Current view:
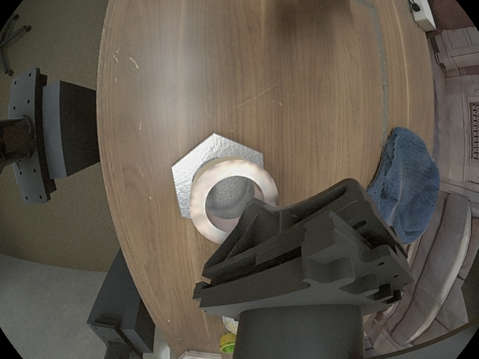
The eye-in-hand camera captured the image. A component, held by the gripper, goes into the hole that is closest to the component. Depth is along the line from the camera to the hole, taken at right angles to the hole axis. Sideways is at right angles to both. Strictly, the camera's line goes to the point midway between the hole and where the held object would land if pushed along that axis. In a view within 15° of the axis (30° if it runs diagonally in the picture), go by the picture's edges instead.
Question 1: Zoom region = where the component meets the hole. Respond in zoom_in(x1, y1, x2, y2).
zoom_in(160, 120, 290, 250)
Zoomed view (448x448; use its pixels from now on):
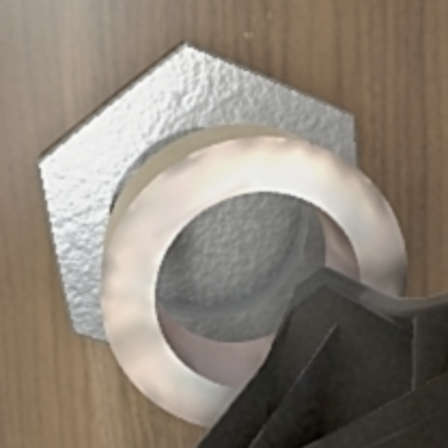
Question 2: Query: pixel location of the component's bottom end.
(239, 259)
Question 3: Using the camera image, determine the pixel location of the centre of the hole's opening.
(210, 226)
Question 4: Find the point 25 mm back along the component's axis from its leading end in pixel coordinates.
(259, 293)
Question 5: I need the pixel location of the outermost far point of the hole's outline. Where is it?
(246, 310)
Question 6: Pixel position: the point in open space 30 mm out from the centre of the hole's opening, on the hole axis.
(221, 256)
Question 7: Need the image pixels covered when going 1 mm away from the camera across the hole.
2.7
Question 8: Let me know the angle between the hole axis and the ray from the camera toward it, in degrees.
19.0°
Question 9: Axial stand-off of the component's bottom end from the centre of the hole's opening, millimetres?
62 mm
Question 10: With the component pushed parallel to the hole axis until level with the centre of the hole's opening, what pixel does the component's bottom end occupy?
(210, 196)
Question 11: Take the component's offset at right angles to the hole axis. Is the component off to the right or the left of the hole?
It's off to the right.
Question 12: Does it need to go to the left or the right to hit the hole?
left
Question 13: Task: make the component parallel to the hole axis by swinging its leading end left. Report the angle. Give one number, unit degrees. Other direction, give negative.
-2.0
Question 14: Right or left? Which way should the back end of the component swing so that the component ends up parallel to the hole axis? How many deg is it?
left, 2.0°
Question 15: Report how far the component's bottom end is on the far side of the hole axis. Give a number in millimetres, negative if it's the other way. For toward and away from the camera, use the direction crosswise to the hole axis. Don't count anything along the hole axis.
-10
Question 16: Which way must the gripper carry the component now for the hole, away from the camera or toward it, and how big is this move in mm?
Away from the camera, 10 mm.
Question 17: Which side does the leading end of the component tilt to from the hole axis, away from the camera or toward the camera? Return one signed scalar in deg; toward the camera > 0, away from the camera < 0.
-2.6
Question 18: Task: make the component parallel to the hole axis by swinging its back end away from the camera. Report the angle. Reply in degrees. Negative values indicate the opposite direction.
2.6
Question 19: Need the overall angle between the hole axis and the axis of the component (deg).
3.2°
